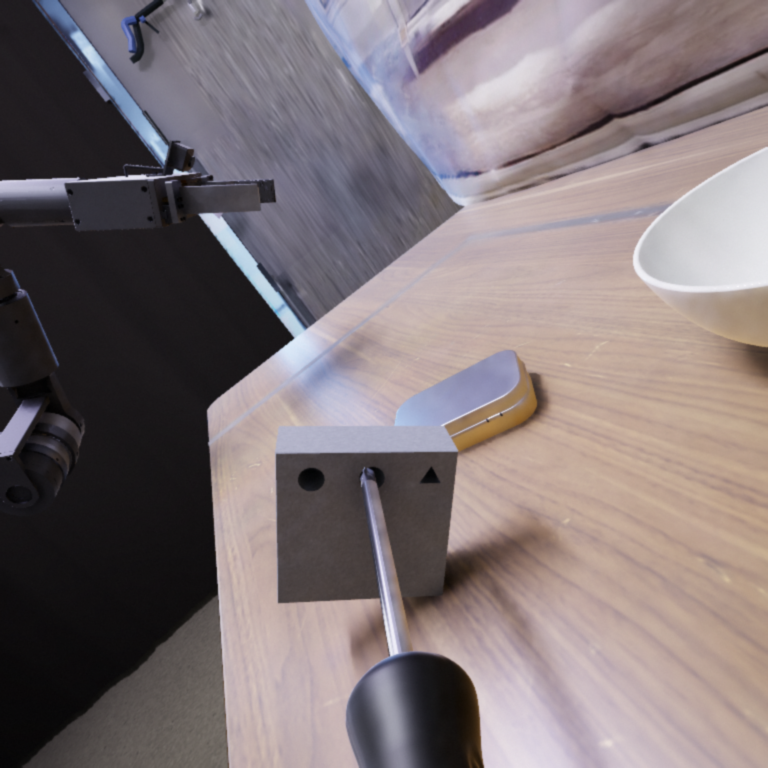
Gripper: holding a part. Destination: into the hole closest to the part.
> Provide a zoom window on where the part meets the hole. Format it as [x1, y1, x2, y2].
[320, 420, 420, 520]
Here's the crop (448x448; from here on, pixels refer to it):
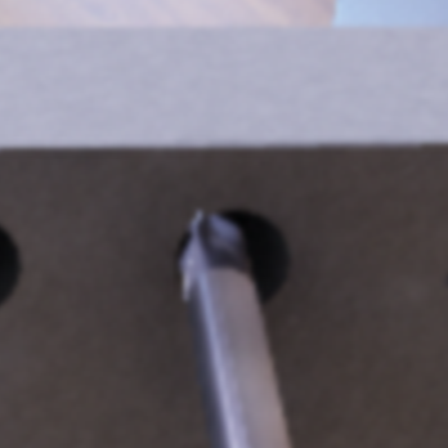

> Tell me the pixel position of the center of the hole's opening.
(232, 262)

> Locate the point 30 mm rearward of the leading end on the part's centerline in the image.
(239, 401)

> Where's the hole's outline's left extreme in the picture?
(174, 275)

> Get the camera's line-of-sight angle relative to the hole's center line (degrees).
30°

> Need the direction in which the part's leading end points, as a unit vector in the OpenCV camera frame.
[-0.12, -0.33, 0.94]

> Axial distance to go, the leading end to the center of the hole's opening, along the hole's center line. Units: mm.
5.0 mm

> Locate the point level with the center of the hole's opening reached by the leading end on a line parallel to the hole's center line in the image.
(201, 194)

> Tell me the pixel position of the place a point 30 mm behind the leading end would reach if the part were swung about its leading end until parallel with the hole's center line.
(243, 404)

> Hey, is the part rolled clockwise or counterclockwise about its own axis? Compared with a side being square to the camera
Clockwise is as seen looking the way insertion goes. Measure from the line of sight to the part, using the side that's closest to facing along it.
clockwise

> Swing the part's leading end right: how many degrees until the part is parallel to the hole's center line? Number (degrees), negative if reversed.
0

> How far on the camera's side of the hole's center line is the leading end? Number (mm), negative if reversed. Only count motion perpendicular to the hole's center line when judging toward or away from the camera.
7.7

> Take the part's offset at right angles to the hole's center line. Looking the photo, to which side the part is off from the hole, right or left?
Left

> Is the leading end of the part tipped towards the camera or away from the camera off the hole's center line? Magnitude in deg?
away, 1°

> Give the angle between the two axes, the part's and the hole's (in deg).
1°
